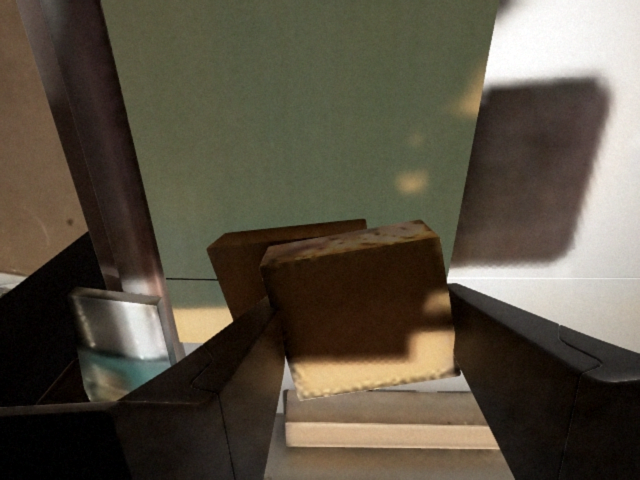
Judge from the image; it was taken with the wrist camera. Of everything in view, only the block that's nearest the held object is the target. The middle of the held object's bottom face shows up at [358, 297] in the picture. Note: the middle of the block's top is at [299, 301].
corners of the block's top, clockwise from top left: [204, 249], [362, 222], [381, 347], [248, 365]
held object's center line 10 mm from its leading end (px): [360, 318]
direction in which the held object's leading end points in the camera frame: [0.02, -0.44, 0.90]
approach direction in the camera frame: [0.01, -0.46, 0.89]
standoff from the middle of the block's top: 3.1 mm
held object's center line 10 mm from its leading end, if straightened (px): [361, 319]
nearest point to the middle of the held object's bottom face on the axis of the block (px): [298, 307]
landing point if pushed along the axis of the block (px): [357, 291]

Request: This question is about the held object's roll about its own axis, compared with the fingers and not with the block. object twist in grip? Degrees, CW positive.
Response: -8°

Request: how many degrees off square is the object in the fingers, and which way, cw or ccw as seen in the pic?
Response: 8° ccw

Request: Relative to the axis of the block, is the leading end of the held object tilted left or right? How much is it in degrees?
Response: 0°

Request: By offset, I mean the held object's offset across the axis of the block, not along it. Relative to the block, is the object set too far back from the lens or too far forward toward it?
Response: Too far forward toward the lens, 3.4 mm.

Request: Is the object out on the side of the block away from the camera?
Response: No

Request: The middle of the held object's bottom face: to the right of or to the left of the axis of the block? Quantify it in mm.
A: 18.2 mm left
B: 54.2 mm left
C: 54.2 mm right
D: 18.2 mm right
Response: D

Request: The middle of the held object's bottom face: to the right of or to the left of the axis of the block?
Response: right

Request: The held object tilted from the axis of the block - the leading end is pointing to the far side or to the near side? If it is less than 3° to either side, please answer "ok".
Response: ok
